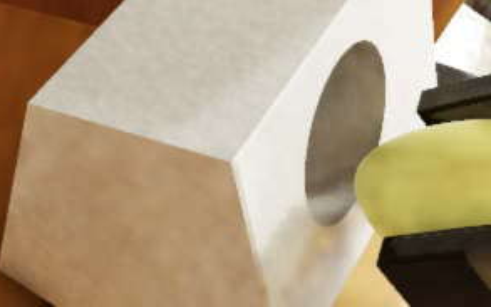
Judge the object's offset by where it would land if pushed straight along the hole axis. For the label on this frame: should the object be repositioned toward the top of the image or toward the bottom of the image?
Top

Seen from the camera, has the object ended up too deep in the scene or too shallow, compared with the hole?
Too deep

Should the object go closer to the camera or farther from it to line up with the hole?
Closer
